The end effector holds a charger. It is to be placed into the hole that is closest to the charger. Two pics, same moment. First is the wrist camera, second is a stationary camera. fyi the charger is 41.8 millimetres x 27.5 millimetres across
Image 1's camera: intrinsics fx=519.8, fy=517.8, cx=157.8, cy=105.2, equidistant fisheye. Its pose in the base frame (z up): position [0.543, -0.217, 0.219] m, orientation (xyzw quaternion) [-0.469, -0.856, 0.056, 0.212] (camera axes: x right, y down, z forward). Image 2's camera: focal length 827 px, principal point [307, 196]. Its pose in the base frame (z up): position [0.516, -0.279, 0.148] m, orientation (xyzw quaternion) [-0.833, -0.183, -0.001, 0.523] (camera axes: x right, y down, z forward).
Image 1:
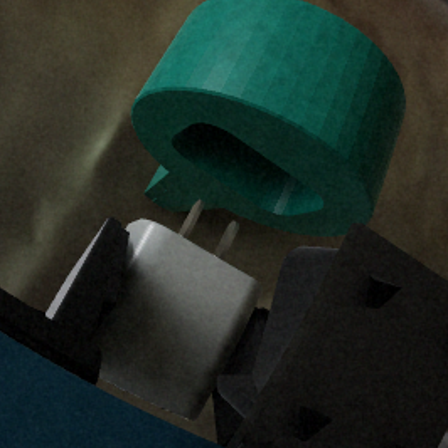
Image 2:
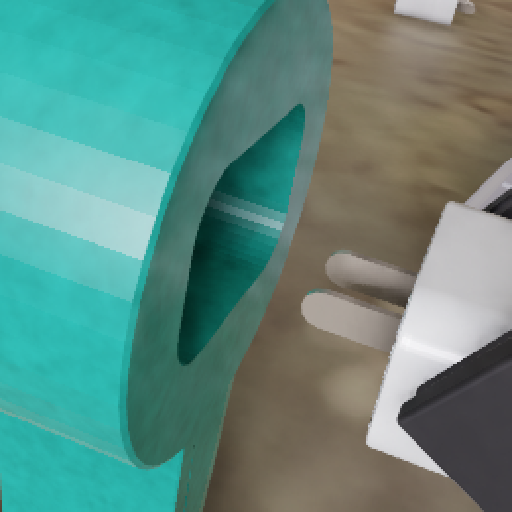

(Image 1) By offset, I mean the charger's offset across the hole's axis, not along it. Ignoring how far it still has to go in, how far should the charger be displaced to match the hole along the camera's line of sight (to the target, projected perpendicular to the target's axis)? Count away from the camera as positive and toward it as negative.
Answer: -5.0 mm
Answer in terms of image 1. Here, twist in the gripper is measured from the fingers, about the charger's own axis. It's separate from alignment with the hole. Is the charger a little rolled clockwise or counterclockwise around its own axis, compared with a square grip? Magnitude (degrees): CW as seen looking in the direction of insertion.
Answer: 1° clockwise
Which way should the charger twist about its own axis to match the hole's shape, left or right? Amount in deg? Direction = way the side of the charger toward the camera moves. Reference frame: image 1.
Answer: 2° right
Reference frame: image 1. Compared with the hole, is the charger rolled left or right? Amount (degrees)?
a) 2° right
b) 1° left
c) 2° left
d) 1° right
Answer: c
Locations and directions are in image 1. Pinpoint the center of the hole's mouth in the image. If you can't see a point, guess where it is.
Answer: [245, 173]
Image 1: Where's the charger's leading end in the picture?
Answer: [218, 211]
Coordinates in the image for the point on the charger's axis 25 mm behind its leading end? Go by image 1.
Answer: [180, 284]
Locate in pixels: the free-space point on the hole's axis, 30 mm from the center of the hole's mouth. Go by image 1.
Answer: [201, 261]
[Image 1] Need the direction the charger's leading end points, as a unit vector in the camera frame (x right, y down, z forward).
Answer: [0.47, -0.78, 0.42]
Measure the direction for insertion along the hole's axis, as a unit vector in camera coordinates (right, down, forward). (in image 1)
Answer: [0.47, -0.78, 0.42]
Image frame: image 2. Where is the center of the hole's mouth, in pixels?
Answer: [248, 225]
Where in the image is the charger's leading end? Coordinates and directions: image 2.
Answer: [315, 281]
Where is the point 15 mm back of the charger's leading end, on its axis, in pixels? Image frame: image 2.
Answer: [405, 312]
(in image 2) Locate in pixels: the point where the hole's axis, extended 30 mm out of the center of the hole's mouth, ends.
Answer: [429, 287]
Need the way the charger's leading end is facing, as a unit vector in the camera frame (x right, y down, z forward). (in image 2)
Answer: [-0.93, -0.30, 0.19]
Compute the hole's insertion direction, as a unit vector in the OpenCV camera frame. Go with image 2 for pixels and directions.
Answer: [-0.93, -0.31, 0.19]
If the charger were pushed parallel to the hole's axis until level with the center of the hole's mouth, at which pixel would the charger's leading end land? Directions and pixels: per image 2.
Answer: [242, 255]
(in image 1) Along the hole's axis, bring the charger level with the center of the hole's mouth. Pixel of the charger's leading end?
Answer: [236, 176]
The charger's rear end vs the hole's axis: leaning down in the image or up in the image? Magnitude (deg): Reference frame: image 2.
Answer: 0°
